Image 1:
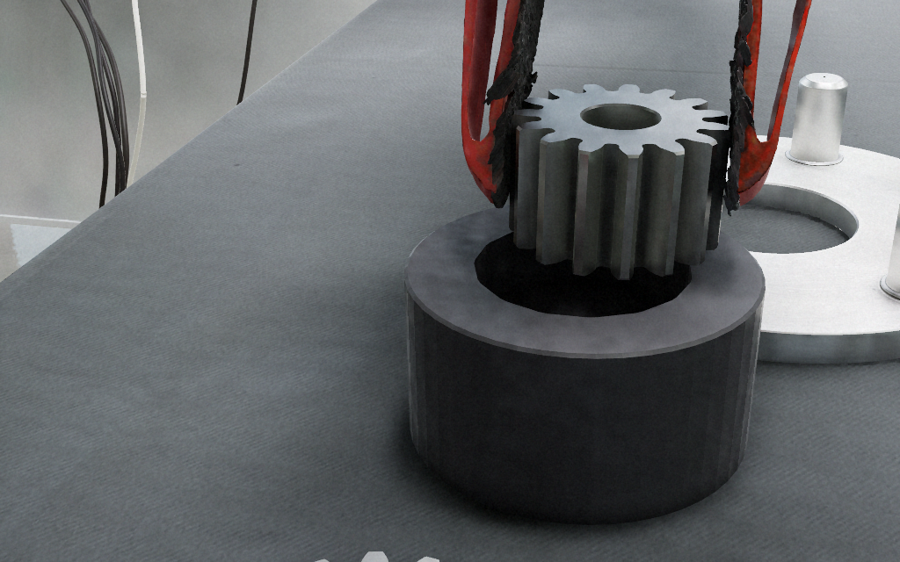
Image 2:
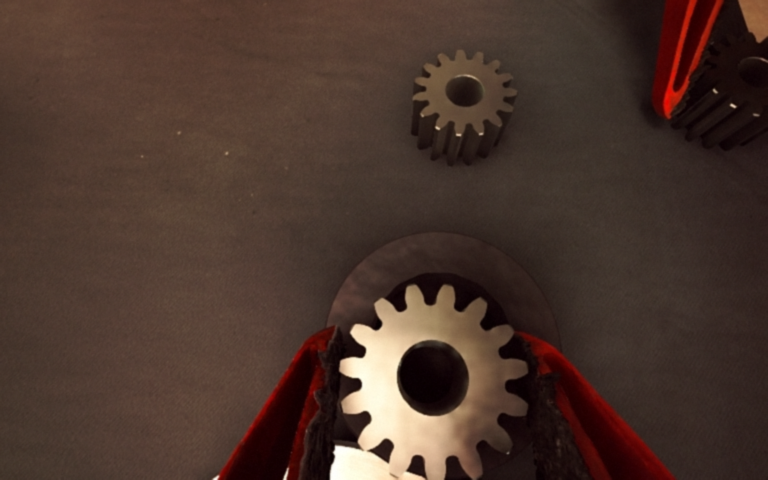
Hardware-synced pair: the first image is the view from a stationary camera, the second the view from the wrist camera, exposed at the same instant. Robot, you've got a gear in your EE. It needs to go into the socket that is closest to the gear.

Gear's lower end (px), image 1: (612, 233)
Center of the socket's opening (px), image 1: (582, 265)
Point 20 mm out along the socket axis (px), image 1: (585, 172)
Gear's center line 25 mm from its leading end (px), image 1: (620, 117)
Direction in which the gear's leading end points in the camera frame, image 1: [0.00, 0.89, 0.46]
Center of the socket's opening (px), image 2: (440, 342)
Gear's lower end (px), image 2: (425, 374)
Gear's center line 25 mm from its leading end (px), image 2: (432, 376)
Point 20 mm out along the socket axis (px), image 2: (450, 339)
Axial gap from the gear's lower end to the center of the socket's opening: 4 mm
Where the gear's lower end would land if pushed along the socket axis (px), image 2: (425, 373)
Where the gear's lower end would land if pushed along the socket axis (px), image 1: (611, 249)

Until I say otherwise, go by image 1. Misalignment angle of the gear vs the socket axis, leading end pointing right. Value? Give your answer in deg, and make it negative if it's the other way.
-1

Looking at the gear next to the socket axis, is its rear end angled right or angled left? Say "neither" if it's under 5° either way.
neither

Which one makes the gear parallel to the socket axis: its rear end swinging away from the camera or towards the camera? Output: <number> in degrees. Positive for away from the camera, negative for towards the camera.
1

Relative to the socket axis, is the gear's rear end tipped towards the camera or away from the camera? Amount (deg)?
Towards, 1°

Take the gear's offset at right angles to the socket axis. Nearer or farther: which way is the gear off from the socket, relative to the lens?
Farther

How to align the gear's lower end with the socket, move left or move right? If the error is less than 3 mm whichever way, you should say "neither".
Left

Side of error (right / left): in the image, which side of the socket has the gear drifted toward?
Right

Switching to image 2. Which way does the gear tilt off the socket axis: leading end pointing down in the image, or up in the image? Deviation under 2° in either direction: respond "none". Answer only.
none

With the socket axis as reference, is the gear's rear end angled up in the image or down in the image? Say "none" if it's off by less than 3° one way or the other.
none

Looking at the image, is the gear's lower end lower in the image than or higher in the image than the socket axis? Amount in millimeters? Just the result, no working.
Lower, 9 mm

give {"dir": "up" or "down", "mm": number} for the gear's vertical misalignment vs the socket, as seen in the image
{"dir": "down", "mm": 9}
